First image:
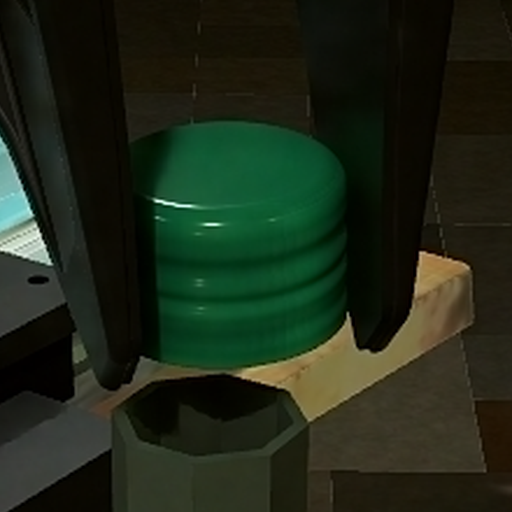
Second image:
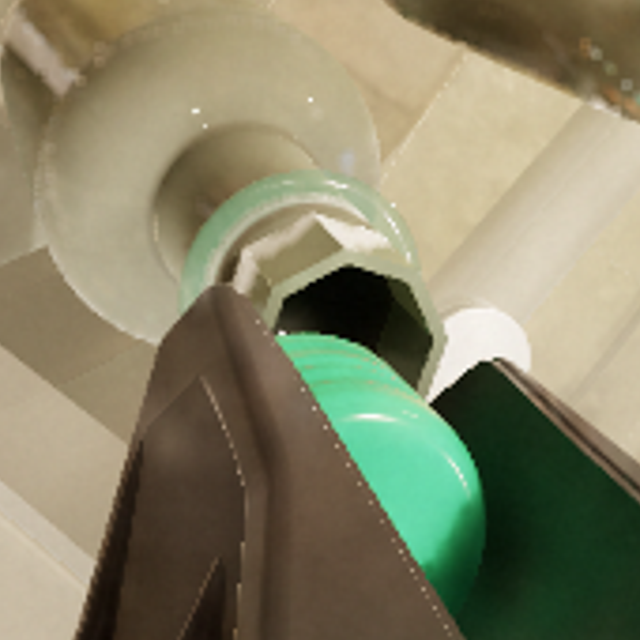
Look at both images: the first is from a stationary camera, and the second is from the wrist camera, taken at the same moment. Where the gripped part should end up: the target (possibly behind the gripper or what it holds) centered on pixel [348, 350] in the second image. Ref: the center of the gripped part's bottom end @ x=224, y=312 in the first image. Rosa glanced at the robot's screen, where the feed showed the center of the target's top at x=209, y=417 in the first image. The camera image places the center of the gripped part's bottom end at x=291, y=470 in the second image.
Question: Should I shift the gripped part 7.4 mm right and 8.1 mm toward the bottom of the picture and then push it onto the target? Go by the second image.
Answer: Not yet. That move goes the wrong way. Tilt the gripped part's rear end 3° left, pivoting on its leading end. Move the gripped part 7.4 mm right and 8.1 mm toward the top of the picture. Then guide it straight on.
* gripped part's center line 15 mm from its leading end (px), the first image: x=221, y=178
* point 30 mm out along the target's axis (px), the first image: x=210, y=133
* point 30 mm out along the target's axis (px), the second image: x=460, y=491
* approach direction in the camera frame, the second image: [-0.26, -0.12, 0.96]
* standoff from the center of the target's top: 6.7 mm
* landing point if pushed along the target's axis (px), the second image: x=273, y=440
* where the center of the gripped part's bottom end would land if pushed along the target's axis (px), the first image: x=224, y=370
